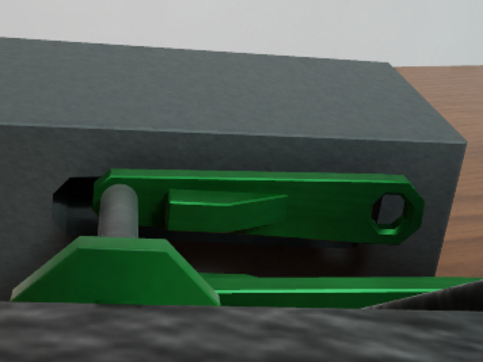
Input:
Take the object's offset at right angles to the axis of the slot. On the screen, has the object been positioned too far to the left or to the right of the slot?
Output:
It has been positioned too far to the right.
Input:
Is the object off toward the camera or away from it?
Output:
toward
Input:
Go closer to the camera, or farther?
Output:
Farther.
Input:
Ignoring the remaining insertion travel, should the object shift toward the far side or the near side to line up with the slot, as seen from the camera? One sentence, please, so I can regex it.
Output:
It should shift toward the far side.
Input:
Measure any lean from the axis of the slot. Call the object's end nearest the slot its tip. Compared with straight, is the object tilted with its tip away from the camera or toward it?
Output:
It's tilted with its tip away from the camera.
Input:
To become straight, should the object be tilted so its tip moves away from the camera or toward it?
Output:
It should be tilted so its tip moves toward the camera.
